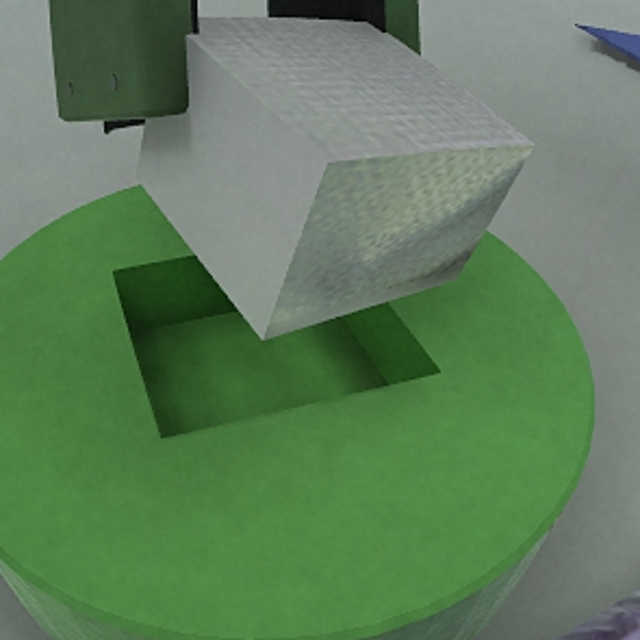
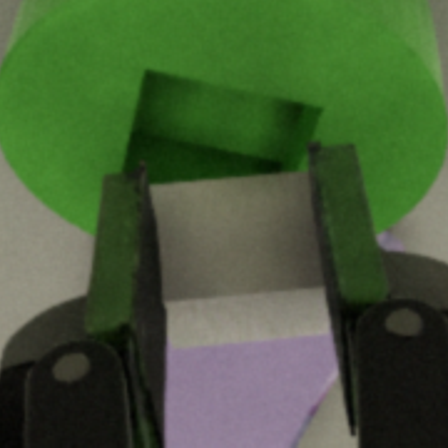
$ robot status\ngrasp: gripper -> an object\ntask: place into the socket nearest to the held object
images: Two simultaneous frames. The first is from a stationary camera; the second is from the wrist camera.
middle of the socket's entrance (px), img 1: [261, 315]
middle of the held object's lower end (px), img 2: [234, 207]
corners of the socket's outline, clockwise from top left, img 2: [146, 68], [330, 109], [280, 209], [114, 175]
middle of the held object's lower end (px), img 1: [299, 226]
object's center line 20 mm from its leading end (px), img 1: [355, 80]

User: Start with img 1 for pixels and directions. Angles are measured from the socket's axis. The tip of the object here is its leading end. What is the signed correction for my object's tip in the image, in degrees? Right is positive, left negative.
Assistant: 14°

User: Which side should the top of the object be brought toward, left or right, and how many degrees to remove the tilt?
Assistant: Left, 14°
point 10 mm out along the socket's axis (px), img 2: [213, 186]
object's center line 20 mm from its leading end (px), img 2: [245, 318]
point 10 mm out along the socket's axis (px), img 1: [261, 252]
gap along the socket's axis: 13.3 mm
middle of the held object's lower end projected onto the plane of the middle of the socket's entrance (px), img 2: [238, 150]

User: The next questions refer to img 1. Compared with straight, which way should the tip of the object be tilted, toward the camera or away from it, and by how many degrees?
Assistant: Toward the camera, 6°
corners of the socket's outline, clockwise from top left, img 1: [113, 270], [339, 231], [440, 373], [150, 441]

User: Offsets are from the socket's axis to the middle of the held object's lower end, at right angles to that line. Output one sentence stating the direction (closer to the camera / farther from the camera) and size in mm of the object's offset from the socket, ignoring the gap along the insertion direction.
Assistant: The object is 0.7 mm farther from the camera.
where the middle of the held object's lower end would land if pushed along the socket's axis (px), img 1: [295, 313]
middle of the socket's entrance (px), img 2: [217, 143]

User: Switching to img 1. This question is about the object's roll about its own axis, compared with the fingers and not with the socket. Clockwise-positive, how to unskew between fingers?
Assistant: -3°

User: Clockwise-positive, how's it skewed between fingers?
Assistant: +3°

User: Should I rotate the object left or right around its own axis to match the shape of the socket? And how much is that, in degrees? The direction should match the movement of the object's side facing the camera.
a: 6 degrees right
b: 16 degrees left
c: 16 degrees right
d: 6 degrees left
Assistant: b

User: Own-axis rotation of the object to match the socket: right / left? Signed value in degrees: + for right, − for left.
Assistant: -16

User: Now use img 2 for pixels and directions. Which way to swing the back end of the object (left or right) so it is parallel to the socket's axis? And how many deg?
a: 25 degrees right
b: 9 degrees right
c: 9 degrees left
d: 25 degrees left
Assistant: c

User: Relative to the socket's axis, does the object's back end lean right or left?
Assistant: right
